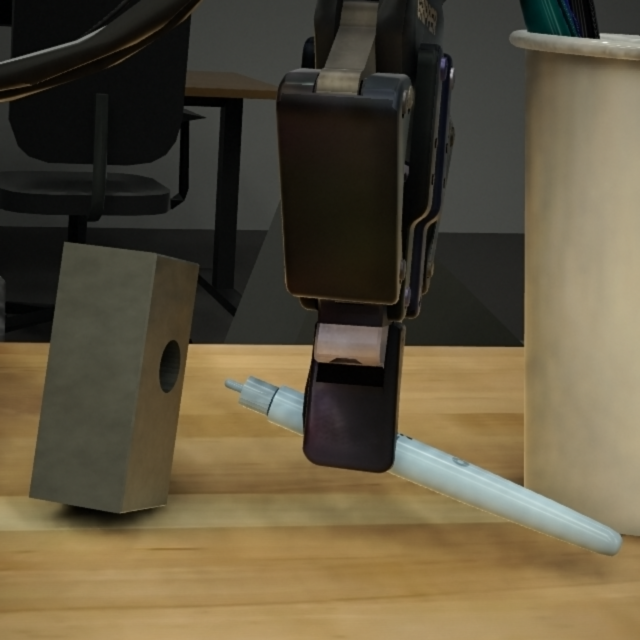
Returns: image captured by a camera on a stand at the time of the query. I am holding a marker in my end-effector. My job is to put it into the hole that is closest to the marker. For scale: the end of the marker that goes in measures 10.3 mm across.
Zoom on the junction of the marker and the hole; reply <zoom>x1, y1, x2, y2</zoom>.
<zoom>100, 260, 320, 480</zoom>
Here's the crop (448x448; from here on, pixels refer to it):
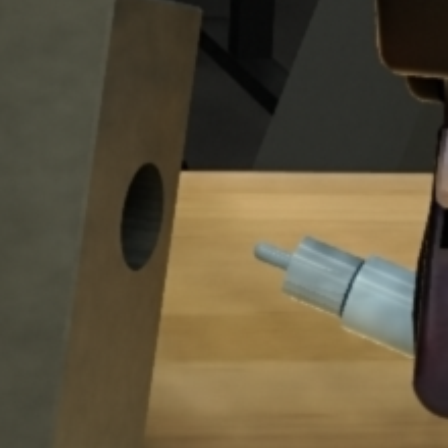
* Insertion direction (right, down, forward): [-0.95, -0.13, 0.28]
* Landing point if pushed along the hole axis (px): [140, 231]

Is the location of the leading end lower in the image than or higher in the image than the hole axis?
Lower

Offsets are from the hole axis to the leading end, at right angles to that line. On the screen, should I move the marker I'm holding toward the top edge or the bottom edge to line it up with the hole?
top
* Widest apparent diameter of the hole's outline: 109 px
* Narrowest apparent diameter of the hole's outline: 41 px
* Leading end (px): [254, 248]
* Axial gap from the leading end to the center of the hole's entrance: 16 mm
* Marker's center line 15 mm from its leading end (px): [358, 292]

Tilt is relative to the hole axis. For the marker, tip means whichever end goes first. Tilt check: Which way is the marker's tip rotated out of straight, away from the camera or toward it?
The tip is rotated 7° toward the camera.
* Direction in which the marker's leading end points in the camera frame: [-0.91, -0.37, 0.17]
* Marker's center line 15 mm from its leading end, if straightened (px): [363, 264]
